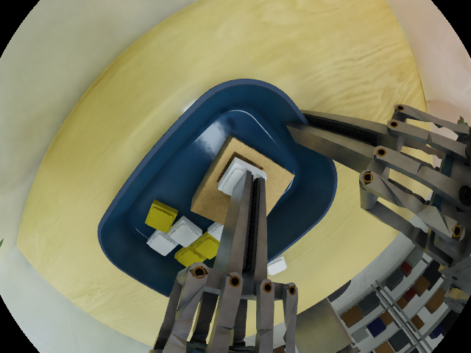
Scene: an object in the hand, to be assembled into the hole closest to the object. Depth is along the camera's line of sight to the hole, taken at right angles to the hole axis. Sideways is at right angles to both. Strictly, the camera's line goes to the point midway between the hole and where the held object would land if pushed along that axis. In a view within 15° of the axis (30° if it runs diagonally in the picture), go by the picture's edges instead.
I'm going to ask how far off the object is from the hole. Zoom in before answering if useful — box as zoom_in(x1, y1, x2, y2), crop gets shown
zoom_in(180, 120, 280, 220)
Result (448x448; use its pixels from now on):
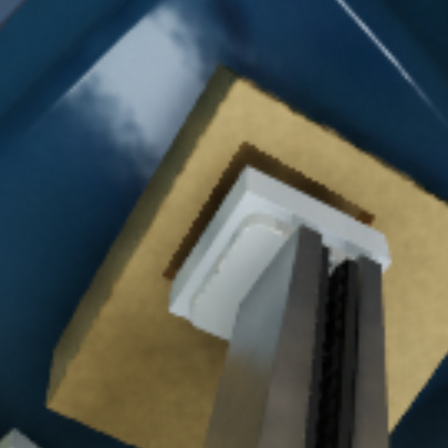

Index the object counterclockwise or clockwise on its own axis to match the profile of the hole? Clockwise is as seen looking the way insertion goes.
Clockwise

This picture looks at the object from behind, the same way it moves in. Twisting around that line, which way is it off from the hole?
Counterclockwise.

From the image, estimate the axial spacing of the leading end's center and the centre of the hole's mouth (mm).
7.8 mm

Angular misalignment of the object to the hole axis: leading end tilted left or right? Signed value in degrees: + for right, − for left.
14

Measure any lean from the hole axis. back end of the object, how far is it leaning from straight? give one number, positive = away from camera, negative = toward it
+10°

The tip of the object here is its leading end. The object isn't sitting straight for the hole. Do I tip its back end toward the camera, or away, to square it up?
Toward

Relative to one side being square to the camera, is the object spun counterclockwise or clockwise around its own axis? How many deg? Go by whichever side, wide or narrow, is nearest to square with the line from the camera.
Clockwise, 32°

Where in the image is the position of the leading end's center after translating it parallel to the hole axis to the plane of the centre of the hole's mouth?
(270, 246)

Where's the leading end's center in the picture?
(276, 258)

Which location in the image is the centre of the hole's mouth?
(269, 246)

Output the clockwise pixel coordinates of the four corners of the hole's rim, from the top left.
(243, 140), (375, 216), (293, 342), (161, 276)
